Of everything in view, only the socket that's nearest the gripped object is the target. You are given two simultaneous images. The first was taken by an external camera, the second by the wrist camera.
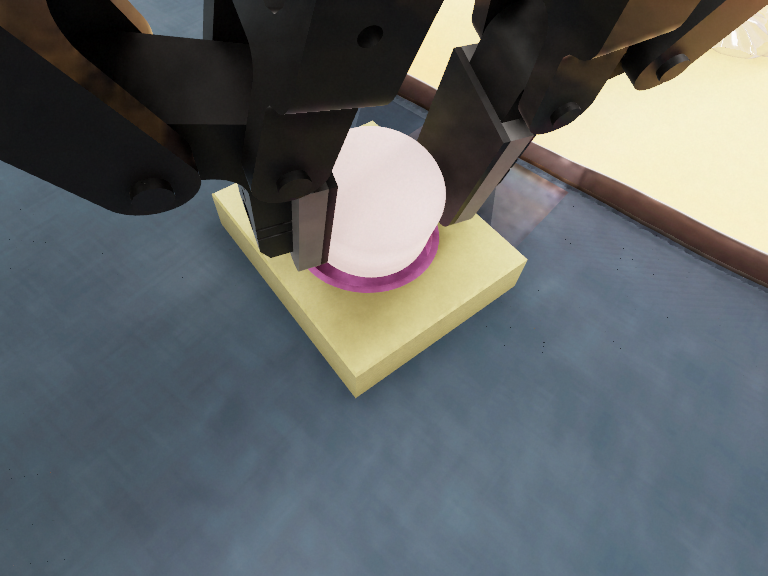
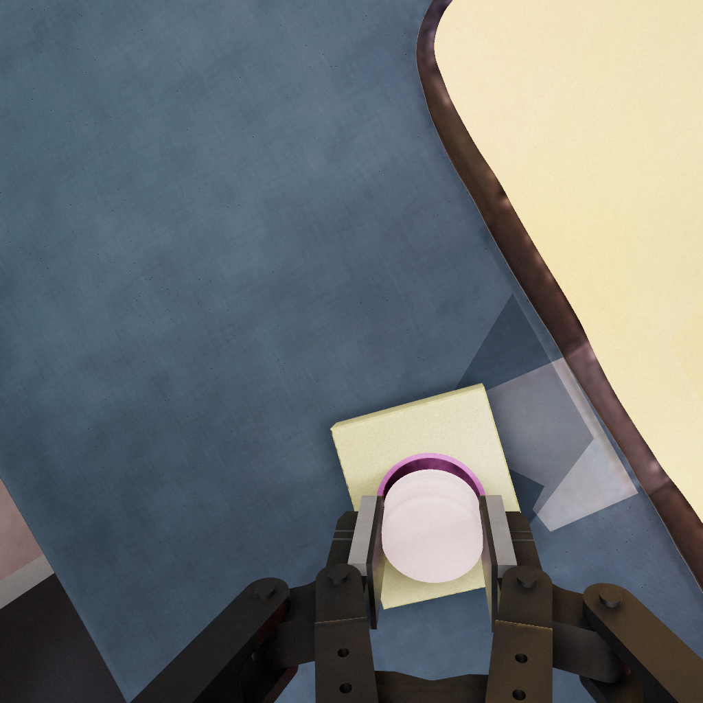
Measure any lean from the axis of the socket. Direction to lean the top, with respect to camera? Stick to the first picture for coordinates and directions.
Away from the camera.

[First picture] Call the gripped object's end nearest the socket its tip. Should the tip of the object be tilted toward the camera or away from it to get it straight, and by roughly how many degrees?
Toward the camera, 14°

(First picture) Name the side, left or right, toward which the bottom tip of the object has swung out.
left
